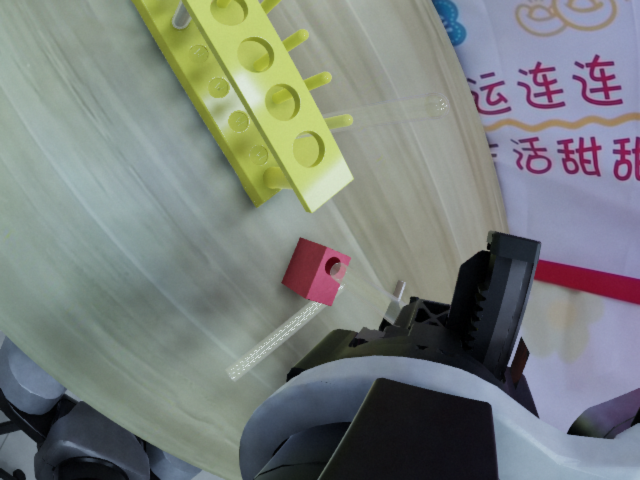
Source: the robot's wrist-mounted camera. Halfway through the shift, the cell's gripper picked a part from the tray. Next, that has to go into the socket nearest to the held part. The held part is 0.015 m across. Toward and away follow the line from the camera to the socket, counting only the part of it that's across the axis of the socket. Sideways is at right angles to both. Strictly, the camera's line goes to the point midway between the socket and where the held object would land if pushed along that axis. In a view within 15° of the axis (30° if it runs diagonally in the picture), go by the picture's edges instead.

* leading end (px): (338, 271)
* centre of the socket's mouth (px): (333, 266)
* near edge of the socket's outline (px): (325, 263)
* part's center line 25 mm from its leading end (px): (351, 280)
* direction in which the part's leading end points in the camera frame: [-0.31, -0.17, 0.94]
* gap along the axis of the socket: 10.7 mm
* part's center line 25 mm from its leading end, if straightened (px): (358, 280)
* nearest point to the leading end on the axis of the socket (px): (340, 269)
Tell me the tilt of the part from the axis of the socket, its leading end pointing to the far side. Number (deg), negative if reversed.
14
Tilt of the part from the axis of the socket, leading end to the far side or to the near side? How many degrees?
far side, 14°
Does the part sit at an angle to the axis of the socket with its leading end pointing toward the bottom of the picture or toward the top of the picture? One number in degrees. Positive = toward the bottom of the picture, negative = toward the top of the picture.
-5
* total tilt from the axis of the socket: 15°
